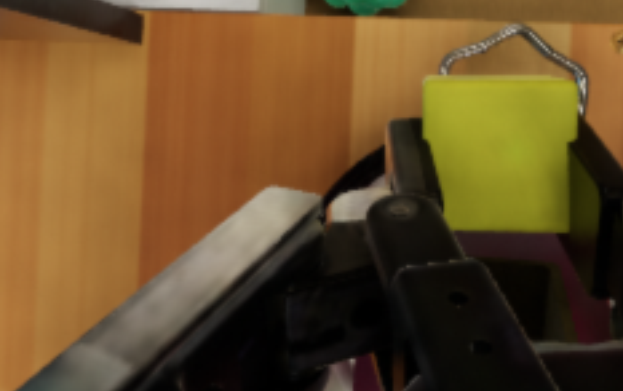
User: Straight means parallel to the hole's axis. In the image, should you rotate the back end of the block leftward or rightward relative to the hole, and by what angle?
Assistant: Rightward, 3°
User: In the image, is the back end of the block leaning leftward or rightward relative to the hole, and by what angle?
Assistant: Leftward, 3°
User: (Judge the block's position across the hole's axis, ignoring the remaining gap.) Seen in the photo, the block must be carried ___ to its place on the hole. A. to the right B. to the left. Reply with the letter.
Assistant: B
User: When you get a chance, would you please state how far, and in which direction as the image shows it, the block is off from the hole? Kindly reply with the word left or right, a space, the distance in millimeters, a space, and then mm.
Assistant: right 1.5 mm
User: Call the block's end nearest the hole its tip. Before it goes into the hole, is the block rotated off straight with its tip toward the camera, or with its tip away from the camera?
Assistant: It's rotated with its tip toward the camera.
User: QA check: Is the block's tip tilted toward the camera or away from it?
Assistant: The tip is tilted 11° toward the camera.
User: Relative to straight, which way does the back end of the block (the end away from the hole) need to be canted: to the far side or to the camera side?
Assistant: Camera side
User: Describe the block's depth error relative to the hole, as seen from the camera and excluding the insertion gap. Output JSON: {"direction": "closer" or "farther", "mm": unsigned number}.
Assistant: {"direction": "farther", "mm": 7.6}
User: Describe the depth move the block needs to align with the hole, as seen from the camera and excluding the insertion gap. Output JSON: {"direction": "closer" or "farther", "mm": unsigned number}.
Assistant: {"direction": "closer", "mm": 7.6}
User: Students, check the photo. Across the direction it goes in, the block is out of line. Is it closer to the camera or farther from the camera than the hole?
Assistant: Farther
